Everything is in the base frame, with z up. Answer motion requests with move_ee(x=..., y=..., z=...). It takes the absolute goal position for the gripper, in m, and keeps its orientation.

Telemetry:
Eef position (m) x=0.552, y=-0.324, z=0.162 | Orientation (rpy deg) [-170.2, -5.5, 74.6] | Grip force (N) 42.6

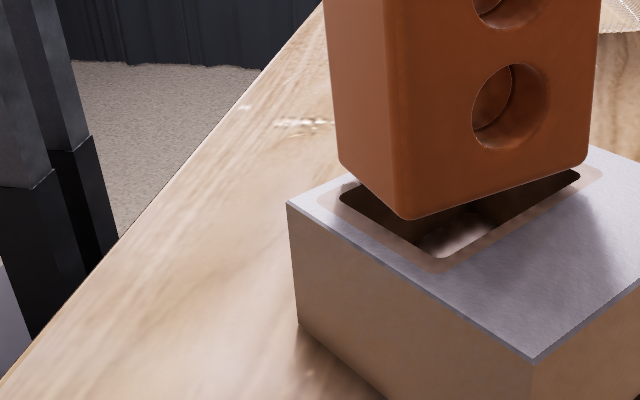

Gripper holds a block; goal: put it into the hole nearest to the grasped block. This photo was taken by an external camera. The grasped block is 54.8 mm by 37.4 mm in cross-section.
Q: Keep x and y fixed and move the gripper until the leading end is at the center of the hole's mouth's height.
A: move_ee(x=0.552, y=-0.324, z=0.156)
